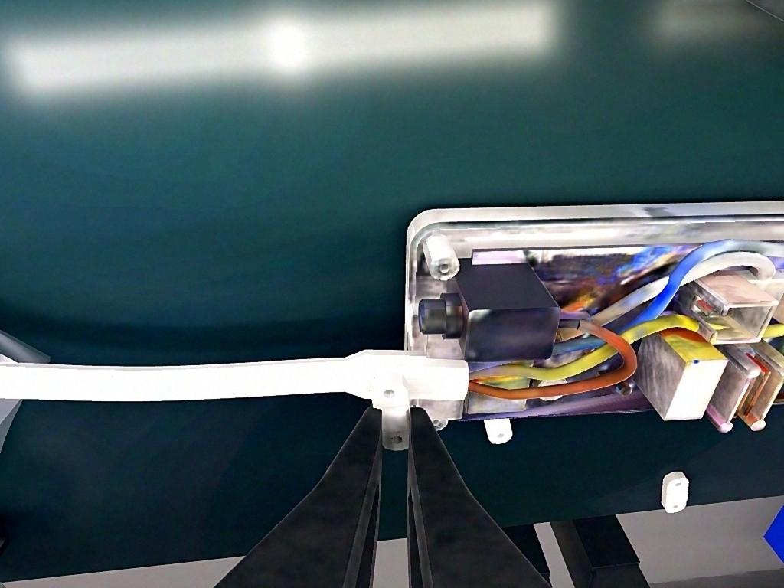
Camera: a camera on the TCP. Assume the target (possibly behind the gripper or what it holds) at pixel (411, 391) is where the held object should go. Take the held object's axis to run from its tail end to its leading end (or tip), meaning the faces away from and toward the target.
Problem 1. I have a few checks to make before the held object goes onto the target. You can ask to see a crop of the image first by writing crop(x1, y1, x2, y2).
crop(300, 240, 590, 530)
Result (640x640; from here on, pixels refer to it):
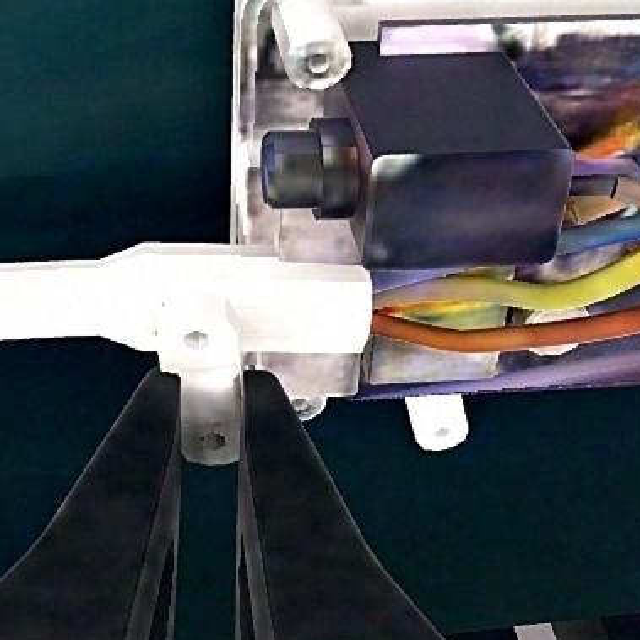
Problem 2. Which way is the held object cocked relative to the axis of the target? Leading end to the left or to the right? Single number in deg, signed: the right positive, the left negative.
6.2
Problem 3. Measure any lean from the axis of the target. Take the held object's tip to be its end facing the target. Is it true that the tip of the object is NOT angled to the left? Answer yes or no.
yes
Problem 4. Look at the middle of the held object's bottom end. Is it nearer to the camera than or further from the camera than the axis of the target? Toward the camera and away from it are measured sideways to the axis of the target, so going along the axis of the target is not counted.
nearer
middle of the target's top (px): (245, 333)
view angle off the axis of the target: 42.8°
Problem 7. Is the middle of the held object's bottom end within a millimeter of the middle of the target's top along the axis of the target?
no
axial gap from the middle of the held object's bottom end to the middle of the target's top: 7.2 mm
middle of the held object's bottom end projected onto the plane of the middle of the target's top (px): (201, 322)
